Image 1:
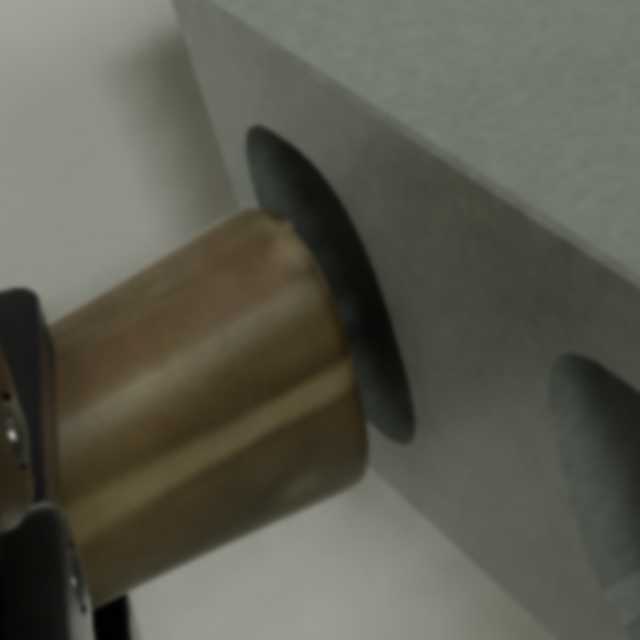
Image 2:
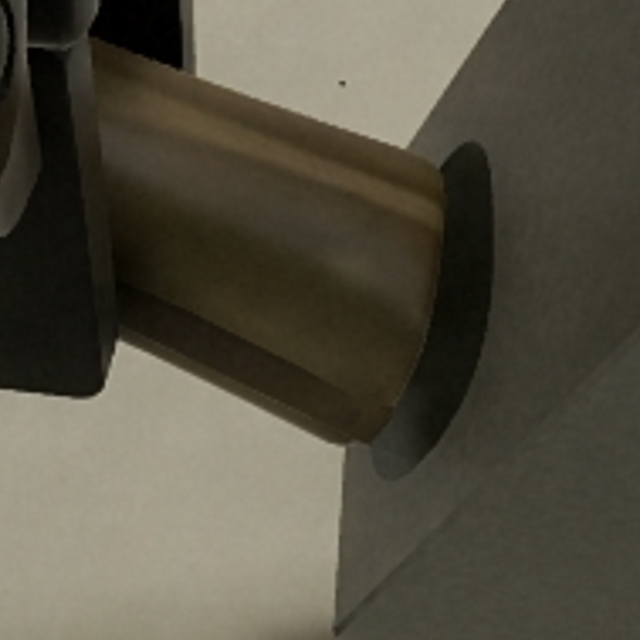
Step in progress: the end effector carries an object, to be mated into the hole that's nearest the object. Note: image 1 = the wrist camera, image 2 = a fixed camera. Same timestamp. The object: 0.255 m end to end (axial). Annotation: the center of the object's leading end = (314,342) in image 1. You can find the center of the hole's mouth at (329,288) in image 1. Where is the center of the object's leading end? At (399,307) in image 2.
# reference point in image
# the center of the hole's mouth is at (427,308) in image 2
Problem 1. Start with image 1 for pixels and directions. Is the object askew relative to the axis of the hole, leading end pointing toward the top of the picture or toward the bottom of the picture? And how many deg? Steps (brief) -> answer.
Leading end at (314,342)
20 mm back along its center line: (144,430)
If it were straight, that would be at (146,440)
The difference has a component of 9.8 px toward the top of the picture
At about 10.05 px/mm, that's 9.8 / 10.05 = 1.0 mm
Its back end leans asin(1.0 / 20) = 3° that way, so its leading end points toward the bottom of the picture
Final answer: down, 3°
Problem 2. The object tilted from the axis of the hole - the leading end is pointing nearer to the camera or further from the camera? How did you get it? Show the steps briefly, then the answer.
If it were straight, the object would be seen about 74° from end-on
It's seen about 71° from end-on
Its back end leans 74 - 71 = 3° nearer to the camera, so its leading end points further from the camera
Final answer: further
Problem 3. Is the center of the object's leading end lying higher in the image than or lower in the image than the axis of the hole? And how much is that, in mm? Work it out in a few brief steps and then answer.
Leading end at (314,342), hole at (329,288)
Gap along the axis ≈ 4.3 mm
Pushed straight in, it lands at (348,322)
Its miss has a component of 38.7 px toward the bottom of the picture
Scale that way ≈ 9.53 px/mm
Offset = 38.7 / 9.53 = 4.1 mm
Final answer: lower, 4.1 mm
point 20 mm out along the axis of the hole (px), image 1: (164,383)
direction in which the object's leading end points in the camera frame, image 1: [0.80, -0.37, 0.46]
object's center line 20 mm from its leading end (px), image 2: (216,230)
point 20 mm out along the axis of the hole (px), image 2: (248,247)
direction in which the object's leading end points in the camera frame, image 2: [0.92, 0.35, 0.18]
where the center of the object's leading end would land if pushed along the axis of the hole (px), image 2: (437,320)
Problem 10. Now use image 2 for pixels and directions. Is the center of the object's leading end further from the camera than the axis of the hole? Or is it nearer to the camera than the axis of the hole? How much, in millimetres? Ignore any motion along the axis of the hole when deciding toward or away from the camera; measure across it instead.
nearer, 4.0 mm
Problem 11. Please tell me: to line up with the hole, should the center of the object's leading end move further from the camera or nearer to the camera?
further
